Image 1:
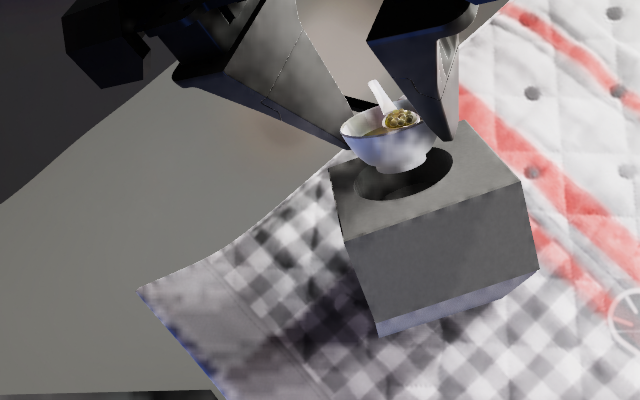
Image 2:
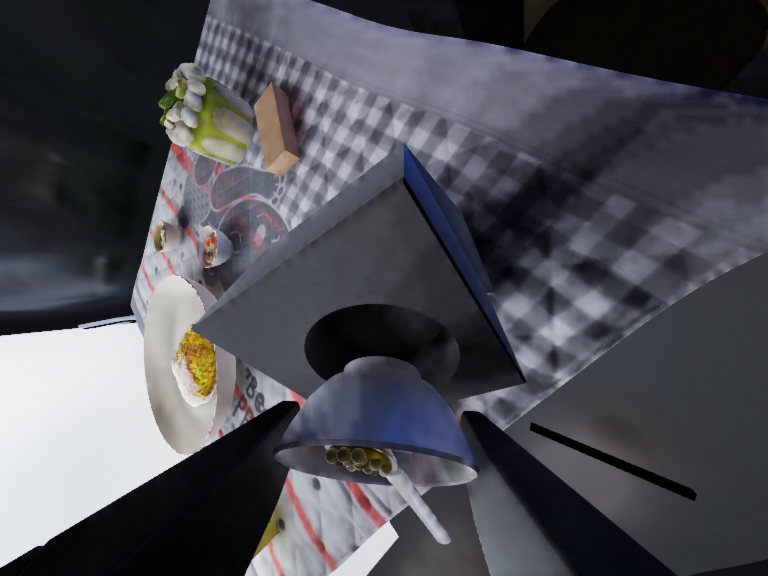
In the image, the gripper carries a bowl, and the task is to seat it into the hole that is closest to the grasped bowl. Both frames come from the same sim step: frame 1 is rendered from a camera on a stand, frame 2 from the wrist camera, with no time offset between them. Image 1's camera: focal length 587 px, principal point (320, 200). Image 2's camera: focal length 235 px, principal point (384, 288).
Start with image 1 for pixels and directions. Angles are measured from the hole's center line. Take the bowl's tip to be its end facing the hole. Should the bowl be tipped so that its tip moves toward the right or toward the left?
Its tip should move toward the right.
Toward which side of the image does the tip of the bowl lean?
Left
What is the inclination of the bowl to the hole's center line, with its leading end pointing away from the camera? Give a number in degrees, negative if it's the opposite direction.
-5
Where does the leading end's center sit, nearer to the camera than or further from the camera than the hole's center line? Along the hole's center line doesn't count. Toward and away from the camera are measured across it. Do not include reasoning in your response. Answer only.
Further
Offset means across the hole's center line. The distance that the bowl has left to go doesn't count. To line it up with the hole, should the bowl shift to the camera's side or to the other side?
the camera's side
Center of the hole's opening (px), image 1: (402, 172)
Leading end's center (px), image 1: (401, 162)
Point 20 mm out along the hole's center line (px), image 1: (388, 128)
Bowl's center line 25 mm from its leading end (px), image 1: (386, 105)
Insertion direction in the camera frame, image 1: [0.33, 0.83, 0.45]
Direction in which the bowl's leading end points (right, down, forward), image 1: [0.28, 0.88, 0.38]
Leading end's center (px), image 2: (381, 376)
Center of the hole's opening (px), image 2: (380, 360)
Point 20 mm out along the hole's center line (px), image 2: (373, 445)
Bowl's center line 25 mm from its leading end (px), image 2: (372, 502)
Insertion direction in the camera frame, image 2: [0.06, -0.62, 0.79]
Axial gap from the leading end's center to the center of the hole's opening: 3.0 mm
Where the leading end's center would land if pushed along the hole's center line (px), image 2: (382, 366)
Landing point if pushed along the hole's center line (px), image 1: (403, 169)
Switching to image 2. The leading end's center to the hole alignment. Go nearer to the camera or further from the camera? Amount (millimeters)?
Nearer, 2.4 mm
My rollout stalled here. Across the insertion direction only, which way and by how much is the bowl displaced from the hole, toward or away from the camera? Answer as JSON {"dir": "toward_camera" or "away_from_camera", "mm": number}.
{"dir": "away_from_camera", "mm": 2.4}
